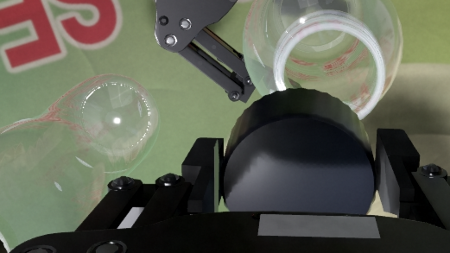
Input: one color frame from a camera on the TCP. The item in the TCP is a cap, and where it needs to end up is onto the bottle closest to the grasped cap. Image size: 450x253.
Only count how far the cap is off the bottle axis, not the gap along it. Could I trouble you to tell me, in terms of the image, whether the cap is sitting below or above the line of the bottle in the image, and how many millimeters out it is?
Below, 19 mm
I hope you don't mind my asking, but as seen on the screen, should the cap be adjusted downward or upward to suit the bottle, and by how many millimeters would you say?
Upward, 19 mm
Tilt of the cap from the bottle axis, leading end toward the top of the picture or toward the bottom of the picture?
Up
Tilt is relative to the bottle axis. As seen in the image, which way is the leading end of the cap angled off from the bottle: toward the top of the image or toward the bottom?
top
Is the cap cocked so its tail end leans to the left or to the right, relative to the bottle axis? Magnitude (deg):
0 deg
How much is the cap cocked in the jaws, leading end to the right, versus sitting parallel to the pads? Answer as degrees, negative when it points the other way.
0
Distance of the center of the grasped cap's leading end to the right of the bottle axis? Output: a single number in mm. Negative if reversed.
-10
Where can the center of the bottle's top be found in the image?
[331, 76]
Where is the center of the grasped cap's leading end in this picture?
[298, 154]
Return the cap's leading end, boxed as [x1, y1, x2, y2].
[227, 88, 370, 215]
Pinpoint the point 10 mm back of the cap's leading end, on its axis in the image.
[298, 171]
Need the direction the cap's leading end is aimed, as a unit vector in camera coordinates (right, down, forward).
[0.01, -0.32, 0.95]
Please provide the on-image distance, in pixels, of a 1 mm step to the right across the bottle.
3.3
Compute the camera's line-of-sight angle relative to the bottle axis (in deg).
12
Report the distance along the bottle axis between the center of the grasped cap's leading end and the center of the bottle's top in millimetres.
Can't tell exactly when looking along the axis: roughly 2 to 20 mm. A look from the side would settle it.
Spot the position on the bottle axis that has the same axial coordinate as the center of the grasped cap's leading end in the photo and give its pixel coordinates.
[334, 88]
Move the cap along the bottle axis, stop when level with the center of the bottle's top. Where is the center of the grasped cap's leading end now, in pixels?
[298, 137]
